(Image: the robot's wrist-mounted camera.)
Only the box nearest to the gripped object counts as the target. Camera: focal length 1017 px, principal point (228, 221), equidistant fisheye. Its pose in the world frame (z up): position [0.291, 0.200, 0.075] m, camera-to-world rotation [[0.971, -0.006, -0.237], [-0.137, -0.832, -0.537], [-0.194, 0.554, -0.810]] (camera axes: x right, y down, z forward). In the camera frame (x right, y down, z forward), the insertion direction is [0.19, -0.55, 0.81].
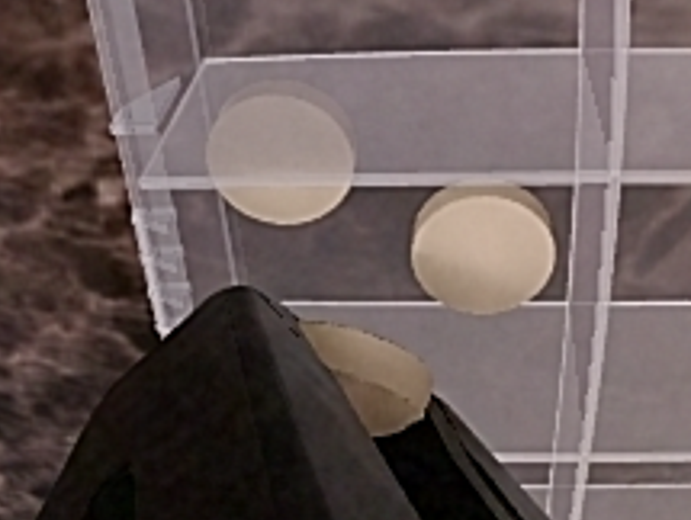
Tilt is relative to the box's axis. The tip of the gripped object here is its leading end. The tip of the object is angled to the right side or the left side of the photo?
It is angled to the right side.
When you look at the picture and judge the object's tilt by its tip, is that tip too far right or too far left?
The tip is too far right.
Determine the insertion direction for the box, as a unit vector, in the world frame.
[0.00, 0.00, -1.00]
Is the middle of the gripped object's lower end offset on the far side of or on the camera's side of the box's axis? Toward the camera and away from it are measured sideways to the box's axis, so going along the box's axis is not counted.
camera's side
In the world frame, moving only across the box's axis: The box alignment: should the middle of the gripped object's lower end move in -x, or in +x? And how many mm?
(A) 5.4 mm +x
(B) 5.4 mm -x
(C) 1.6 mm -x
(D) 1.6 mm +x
D
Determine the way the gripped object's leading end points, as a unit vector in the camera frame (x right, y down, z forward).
[0.28, -0.85, 0.45]
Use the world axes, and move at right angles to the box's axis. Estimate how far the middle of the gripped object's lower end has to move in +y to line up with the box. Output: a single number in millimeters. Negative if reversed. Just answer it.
-3.0
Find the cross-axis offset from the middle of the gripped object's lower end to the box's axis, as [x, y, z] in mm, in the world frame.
[1.6, -3.0, 0.0]
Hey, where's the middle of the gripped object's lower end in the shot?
(347, 342)
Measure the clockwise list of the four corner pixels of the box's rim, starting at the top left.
(141, 190), (607, 185), (579, 456), (198, 446)
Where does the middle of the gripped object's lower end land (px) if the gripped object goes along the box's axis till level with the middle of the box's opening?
(354, 301)
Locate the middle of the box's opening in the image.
(379, 334)
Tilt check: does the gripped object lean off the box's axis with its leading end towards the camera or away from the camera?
towards
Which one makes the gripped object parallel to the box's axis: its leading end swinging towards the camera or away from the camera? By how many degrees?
away, 26.7°
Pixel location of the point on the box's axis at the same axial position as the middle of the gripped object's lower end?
(374, 376)
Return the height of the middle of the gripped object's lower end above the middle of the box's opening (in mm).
4.4 mm
